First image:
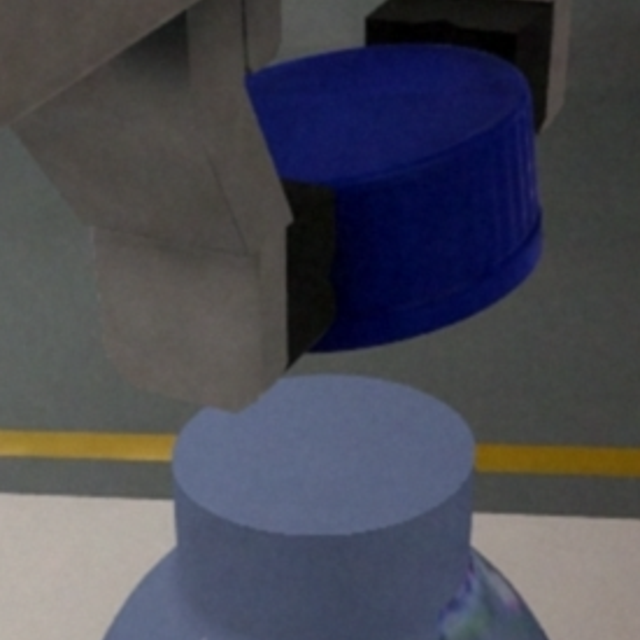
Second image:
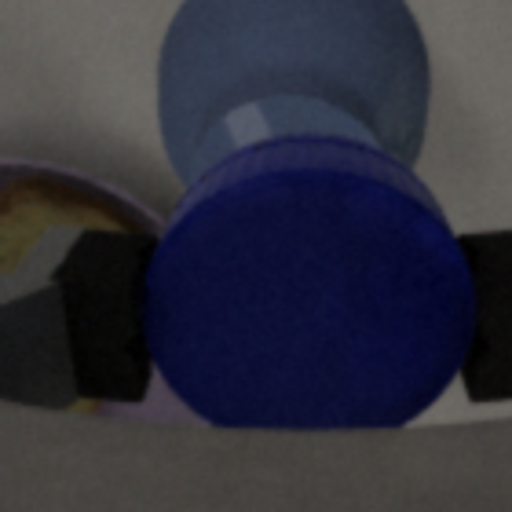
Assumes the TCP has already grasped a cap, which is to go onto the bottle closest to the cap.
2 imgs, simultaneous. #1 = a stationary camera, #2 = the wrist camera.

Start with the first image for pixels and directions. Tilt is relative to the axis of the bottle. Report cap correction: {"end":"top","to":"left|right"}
{"end":"top","to":"right"}
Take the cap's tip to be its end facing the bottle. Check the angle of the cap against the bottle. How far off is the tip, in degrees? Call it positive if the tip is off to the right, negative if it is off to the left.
+7°
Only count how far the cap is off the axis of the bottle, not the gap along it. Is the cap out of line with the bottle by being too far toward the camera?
No
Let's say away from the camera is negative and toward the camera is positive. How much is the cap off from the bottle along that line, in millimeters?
-1 mm
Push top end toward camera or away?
toward
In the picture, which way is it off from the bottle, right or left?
right
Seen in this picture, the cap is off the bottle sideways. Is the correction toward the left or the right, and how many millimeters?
Toward the left, 3 mm
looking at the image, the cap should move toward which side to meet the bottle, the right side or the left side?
the left side
